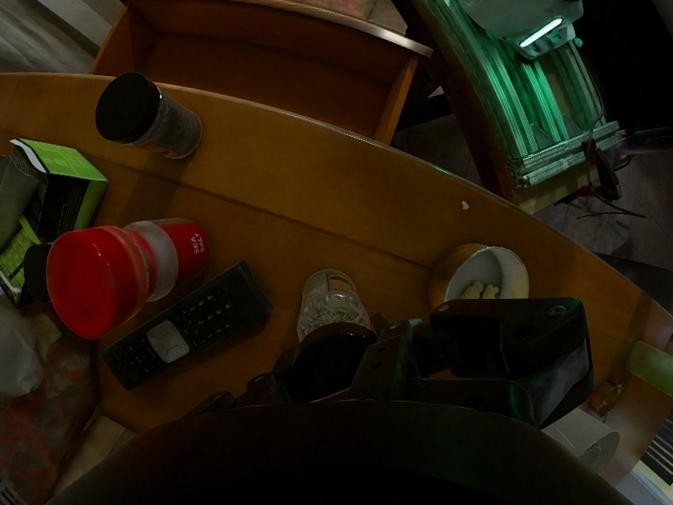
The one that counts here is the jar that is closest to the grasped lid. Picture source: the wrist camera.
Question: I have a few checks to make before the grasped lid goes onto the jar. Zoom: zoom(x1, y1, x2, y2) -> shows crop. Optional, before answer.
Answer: zoom(260, 270, 420, 430)
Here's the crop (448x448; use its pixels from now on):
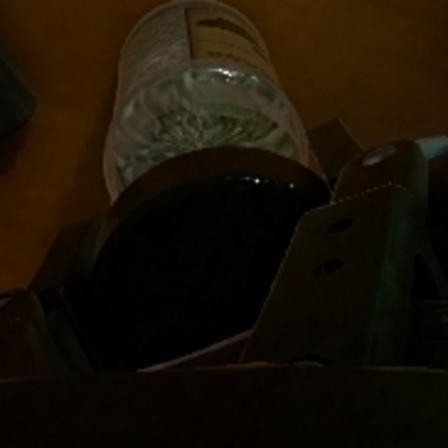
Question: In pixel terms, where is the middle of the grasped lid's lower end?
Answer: (226, 264)
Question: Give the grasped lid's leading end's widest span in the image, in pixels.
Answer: 261 px
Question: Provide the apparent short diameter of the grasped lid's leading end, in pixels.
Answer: 221 px
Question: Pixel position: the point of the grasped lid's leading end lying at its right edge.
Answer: (355, 244)
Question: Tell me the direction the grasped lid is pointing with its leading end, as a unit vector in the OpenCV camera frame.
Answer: [-0.05, -0.14, 0.99]
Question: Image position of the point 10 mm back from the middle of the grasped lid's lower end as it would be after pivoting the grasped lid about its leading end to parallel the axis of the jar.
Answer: (231, 295)
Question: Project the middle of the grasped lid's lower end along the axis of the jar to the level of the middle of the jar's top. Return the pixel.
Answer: (212, 174)
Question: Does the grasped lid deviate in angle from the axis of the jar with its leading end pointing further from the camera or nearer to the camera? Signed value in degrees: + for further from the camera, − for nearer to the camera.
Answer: 1
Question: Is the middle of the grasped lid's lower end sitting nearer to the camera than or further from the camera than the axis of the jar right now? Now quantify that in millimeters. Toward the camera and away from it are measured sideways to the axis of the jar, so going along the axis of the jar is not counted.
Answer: further, 1.8 mm
